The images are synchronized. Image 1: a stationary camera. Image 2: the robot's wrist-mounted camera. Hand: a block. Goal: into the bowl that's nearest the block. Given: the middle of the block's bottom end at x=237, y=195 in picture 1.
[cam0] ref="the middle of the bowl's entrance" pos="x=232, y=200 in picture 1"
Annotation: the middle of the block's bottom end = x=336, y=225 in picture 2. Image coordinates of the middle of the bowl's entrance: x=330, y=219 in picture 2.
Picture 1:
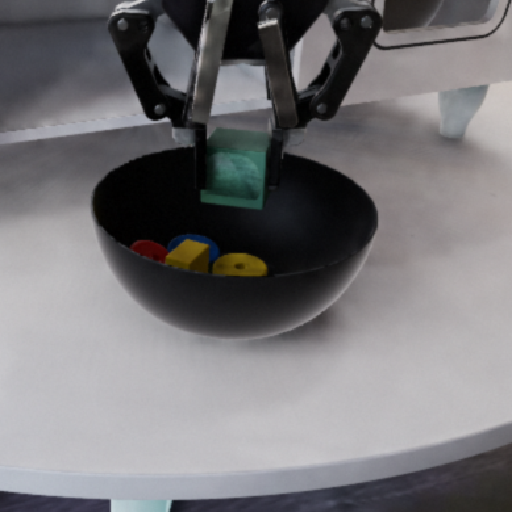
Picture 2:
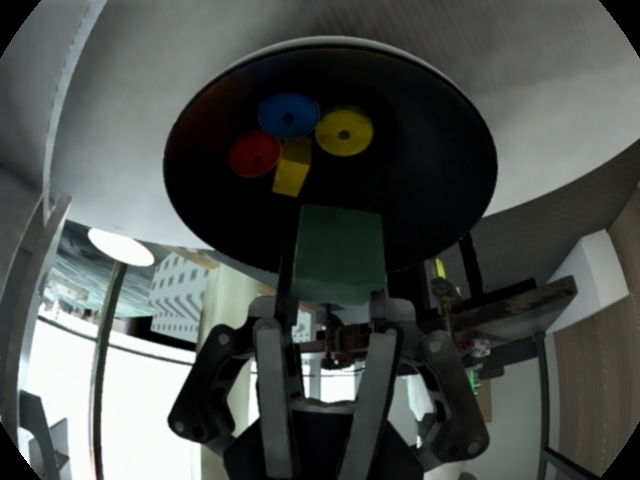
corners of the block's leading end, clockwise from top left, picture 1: x=213, y=181, x=272, y=188, x=262, y=211, x=200, y=202
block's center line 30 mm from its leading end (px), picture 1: x=239, y=148
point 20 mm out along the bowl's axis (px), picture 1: x=234, y=170
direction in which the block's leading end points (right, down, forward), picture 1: [0.03, 0.84, 0.54]
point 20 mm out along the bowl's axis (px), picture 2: x=330, y=254
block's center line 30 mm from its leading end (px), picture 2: x=334, y=282
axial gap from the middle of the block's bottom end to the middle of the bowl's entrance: 3.8 mm
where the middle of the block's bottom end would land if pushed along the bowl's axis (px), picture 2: x=336, y=219
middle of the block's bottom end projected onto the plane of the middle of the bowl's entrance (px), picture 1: x=236, y=201

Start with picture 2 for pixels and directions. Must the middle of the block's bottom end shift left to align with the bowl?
yes

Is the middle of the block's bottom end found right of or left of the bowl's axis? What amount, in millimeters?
right, 2.8 mm

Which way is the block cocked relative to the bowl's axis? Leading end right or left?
right

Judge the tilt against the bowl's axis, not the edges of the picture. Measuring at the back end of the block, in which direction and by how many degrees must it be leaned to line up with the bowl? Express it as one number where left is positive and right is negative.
-2°

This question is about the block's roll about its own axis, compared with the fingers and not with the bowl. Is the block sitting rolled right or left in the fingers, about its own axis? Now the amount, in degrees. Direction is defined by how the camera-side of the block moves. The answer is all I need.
right, 14°

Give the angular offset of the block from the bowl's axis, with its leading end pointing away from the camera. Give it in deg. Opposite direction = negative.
0

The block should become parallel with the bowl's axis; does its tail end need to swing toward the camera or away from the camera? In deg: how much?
0°
